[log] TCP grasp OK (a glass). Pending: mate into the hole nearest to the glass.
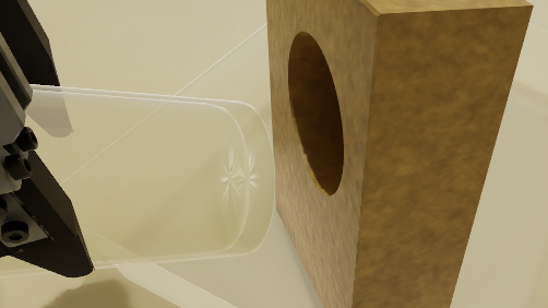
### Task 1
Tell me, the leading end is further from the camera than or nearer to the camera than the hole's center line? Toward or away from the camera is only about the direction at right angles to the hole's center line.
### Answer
further
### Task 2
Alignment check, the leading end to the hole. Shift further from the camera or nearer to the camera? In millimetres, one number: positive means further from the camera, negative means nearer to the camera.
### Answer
-11
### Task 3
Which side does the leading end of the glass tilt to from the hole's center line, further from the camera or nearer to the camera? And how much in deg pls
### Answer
further, 10°
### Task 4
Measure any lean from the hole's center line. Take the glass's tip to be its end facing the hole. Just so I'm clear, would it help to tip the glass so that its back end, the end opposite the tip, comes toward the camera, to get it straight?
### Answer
No
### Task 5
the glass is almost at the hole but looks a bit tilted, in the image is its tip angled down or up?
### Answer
its tip is angled down.
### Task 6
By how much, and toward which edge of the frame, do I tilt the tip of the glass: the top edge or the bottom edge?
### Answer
10° toward the top edge
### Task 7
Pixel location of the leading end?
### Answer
(249, 179)
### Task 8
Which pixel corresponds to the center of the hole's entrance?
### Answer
(313, 116)
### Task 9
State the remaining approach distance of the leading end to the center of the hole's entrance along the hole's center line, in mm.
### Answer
28 mm
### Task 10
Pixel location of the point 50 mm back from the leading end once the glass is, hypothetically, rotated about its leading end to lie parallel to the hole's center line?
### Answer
(114, 203)
